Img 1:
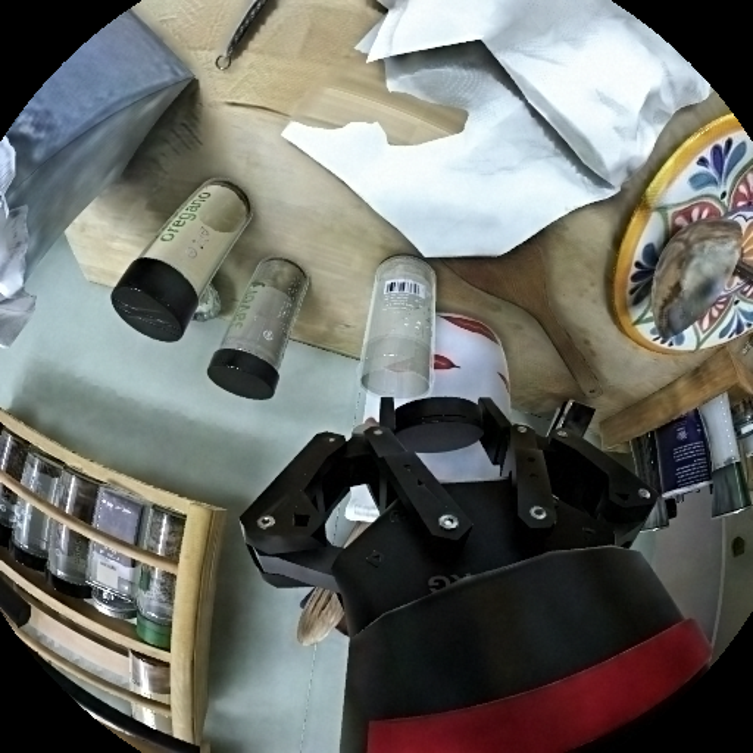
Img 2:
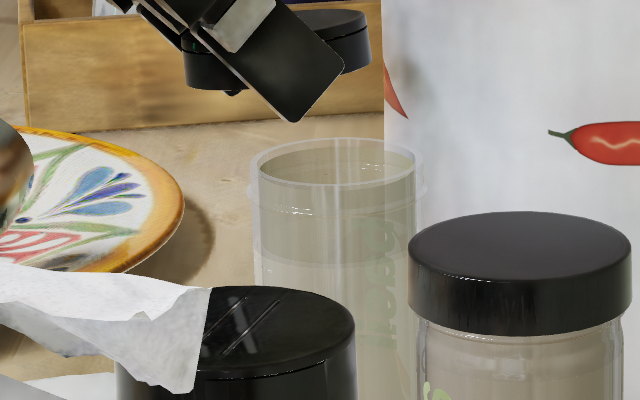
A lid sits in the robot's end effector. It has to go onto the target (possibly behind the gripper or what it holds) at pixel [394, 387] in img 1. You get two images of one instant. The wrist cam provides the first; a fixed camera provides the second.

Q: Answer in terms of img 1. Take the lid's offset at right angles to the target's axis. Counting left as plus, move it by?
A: 25 mm

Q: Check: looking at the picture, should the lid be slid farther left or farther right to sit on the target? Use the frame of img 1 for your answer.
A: Farther left

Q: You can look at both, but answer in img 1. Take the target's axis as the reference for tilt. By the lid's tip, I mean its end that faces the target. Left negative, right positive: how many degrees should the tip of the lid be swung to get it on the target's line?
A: 7°

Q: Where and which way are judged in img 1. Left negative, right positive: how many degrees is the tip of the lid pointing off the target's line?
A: -7°

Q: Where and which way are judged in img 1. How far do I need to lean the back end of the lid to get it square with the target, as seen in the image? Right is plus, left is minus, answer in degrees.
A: -7°

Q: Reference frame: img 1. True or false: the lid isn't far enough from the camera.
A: True

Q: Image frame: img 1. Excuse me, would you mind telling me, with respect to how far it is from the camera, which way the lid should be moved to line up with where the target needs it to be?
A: Farther from the camera

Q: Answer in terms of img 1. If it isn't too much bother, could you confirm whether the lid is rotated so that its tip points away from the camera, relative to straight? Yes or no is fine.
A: Yes

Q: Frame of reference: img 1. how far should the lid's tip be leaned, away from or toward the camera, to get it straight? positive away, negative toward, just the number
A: -3°
